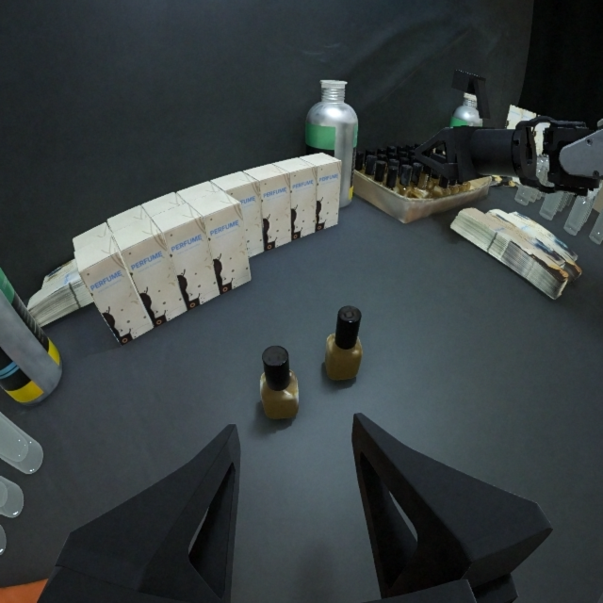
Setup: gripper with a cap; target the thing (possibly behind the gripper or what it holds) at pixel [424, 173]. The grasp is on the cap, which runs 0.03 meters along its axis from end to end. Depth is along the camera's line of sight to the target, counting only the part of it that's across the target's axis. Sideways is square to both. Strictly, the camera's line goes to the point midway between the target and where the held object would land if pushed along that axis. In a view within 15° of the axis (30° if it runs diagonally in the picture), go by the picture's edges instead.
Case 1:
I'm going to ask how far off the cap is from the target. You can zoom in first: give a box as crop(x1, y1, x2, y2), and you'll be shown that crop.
crop(370, 110, 470, 210)
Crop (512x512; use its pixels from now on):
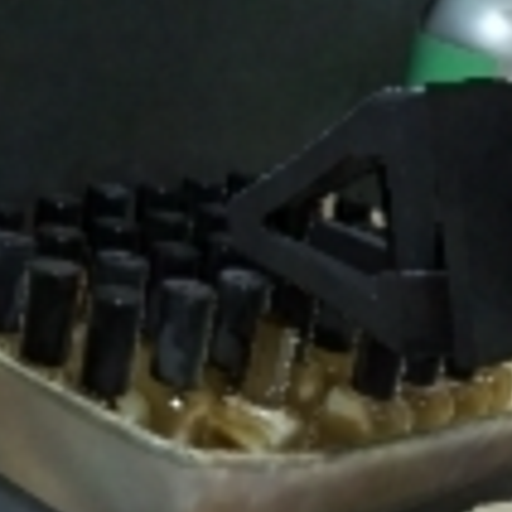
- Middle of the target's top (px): (278, 321)
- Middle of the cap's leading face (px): (273, 272)
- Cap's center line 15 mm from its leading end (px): (283, 224)
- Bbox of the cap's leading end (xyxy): [246, 262, 300, 283]
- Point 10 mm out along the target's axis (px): (284, 289)
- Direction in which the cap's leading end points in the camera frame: [0.00, 0.69, 0.72]
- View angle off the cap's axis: 72 deg
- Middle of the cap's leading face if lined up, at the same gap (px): (287, 277)
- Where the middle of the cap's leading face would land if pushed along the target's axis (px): (265, 316)
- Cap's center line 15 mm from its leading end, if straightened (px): (282, 223)

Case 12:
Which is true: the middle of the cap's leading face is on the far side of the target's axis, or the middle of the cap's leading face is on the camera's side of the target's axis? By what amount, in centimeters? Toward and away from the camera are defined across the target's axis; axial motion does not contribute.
Can't tell exactly from this view: probably between 1.10 cm to the camera's side and 0.90 cm to the far side. A closer look or another angle would help.
